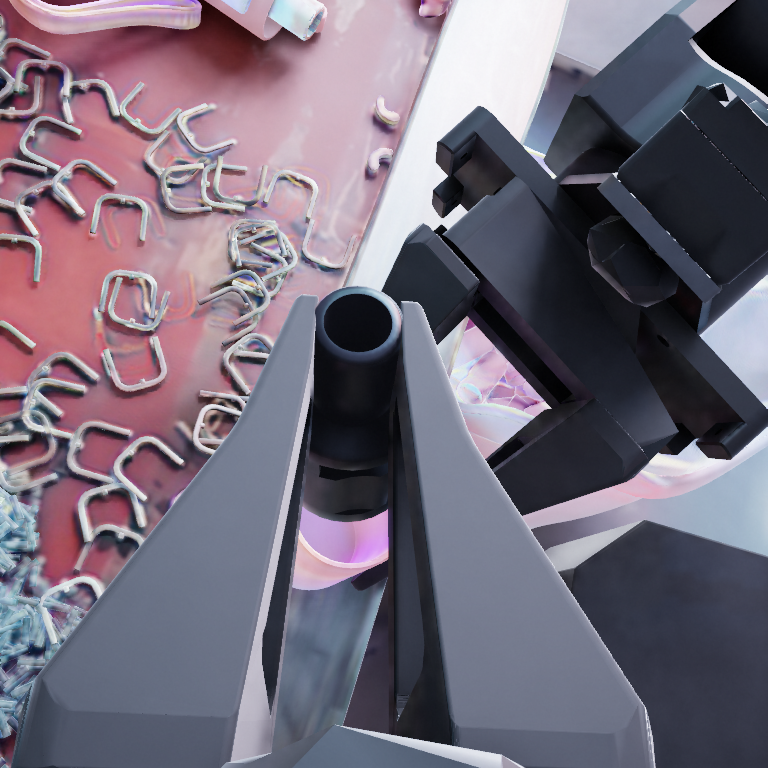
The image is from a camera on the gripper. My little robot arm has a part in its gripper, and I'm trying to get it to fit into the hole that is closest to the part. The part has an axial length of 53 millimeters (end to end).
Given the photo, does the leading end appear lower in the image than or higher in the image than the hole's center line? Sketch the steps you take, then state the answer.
Leading end at (346,459), hole at (351,504)
Gap along the axis ≈ 32.6 mm
Pushed straight in, it lands at (317,489)
Its miss has a component of 13.6 px up in the image
Scale that way ≈ 4.14 px/mm
Offset = 13.6 / 4.14 = 3.3 mm
Final answer: higher
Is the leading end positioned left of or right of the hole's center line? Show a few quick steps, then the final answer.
Leading end at (346,459), hole at (351,504)
Gap along the axis ≈ 32.6 mm
Pushed straight in, it lands at (317,489)
Its miss has a component of 33.9 px left
Scale that way ≈ 4.1 px/mm
Offset = 33.9 / 4.1 = 8.3 mm
Final answer: left
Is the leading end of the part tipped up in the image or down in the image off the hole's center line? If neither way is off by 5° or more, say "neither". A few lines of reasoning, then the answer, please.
Leading end at (346,459)
50 mm back along its center line: (357,331)
If it were straight, that would be at (415,387)
The difference has a component of 54.7 px up in the image
At about 6.16 px/mm, that's 54.7 / 6.16 = 8.9 mm
Its rear end leans asin(8.9 / 50) = 10° that way, so its leading end points down in the image
Final answer: down
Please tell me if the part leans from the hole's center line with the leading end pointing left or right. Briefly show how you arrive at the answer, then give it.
Leading end at (346,459)
50 mm back along its center line: (357,331)
If it were straight, that would be at (415,387)
The difference has a component of 55.8 px left
At about 6.34 px/mm, that's 55.8 / 6.34 = 8.8 mm
Its rear end leans asin(8.8 / 50) = 10° that way, so its leading end points right
Final answer: right
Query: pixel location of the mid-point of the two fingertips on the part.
(357,319)
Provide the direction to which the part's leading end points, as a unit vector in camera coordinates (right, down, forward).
[-0.07, 0.47, 0.88]
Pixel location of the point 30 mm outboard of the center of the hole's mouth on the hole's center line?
(382,480)
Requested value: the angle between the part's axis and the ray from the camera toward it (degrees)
23°
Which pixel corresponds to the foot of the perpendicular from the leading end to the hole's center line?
(385,477)
